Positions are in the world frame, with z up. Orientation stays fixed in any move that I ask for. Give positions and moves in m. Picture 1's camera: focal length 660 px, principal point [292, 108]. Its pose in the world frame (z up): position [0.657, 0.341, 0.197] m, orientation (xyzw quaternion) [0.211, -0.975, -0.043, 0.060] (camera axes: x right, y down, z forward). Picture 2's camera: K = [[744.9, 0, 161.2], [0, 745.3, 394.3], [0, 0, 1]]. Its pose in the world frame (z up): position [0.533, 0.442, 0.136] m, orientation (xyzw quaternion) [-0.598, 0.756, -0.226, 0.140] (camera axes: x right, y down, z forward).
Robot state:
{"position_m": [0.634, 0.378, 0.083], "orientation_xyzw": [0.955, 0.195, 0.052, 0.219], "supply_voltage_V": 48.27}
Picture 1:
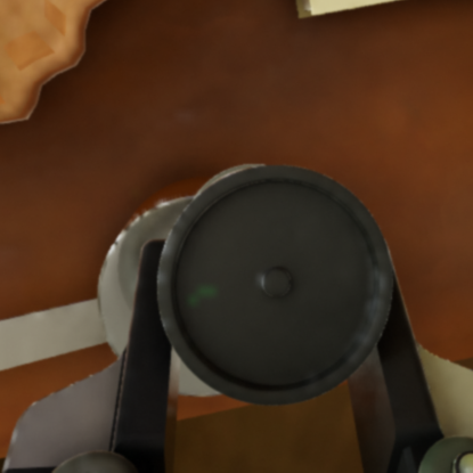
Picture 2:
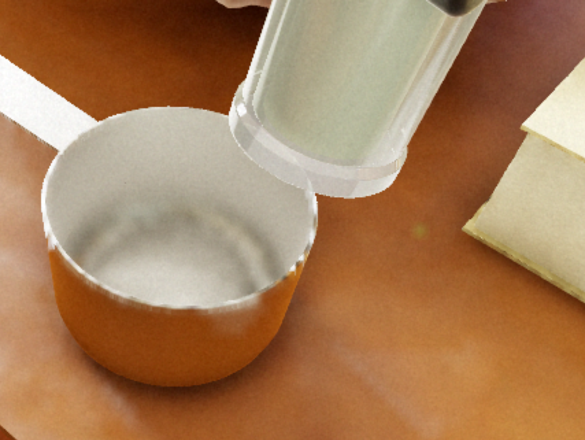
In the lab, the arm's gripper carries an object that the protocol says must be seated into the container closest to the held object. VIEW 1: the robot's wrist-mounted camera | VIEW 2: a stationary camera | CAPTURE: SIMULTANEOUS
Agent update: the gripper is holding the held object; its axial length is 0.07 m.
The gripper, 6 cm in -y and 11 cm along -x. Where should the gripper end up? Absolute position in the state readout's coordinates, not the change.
[0.524, 0.318, 0.083]
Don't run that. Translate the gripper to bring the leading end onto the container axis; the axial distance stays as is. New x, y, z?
[0.637, 0.402, 0.083]
